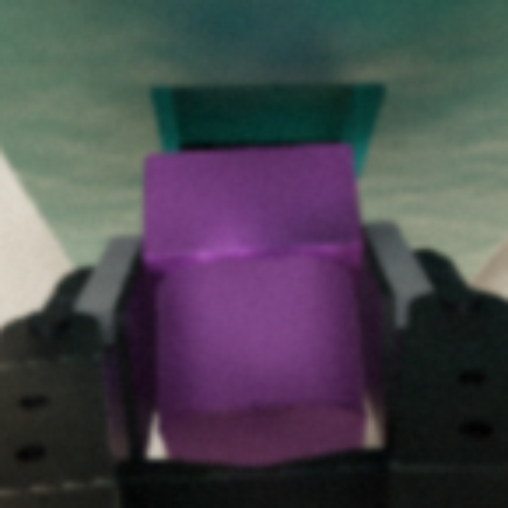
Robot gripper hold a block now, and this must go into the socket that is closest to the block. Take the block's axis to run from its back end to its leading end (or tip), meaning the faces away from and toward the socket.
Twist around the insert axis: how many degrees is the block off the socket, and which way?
2°, counterclockwise
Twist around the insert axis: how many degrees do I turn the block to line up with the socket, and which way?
2°, clockwise
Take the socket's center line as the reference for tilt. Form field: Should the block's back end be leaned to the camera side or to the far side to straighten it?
The back end should be leaned 14° to the far side.
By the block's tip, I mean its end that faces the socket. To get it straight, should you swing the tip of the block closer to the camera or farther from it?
closer
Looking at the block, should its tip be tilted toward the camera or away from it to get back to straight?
toward
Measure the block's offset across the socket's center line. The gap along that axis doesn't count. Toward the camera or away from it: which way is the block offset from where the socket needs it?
Toward
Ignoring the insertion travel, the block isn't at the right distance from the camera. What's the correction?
Move it farther from the camera.
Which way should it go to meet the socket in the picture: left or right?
Right
